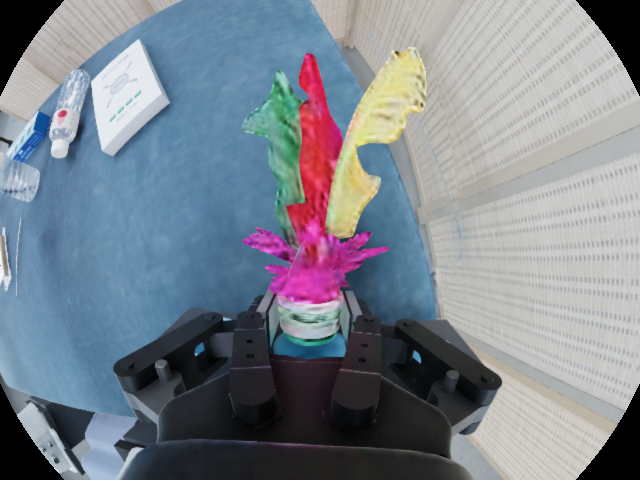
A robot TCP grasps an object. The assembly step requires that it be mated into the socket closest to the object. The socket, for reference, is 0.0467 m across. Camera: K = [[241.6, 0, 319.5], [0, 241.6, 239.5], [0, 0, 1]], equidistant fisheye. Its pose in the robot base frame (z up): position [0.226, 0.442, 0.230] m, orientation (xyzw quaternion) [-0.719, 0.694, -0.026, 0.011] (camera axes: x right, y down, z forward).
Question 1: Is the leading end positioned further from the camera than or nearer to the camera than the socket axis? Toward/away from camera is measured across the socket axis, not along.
Further
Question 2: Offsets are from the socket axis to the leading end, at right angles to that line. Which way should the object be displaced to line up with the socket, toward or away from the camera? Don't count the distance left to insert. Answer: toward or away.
toward
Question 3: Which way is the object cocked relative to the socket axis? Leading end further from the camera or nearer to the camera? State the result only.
Nearer
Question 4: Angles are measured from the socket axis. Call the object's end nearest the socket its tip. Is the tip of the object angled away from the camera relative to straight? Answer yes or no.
no
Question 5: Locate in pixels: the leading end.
[309, 332]
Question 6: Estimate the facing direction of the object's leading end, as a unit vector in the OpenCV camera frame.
[-0.04, 0.99, 0.14]
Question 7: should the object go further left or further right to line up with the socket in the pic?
further right
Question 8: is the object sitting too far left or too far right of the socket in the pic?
too far left
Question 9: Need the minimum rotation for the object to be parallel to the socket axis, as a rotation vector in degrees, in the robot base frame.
[0, -4, 0]
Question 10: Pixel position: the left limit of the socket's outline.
[277, 344]
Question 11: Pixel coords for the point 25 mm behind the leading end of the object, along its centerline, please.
[310, 297]
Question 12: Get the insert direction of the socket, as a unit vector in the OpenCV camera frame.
[-0.04, 0.98, 0.21]
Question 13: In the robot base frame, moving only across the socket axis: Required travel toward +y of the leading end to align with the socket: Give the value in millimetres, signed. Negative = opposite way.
-2.1
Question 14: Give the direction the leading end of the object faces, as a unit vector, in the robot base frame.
[-0.98, 0.00, -0.19]
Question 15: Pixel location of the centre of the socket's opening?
[312, 346]
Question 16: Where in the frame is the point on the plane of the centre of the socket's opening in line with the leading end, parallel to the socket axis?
[309, 343]
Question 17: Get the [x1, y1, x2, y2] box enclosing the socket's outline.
[276, 327, 347, 369]
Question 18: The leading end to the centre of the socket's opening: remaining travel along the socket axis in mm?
9.0 mm
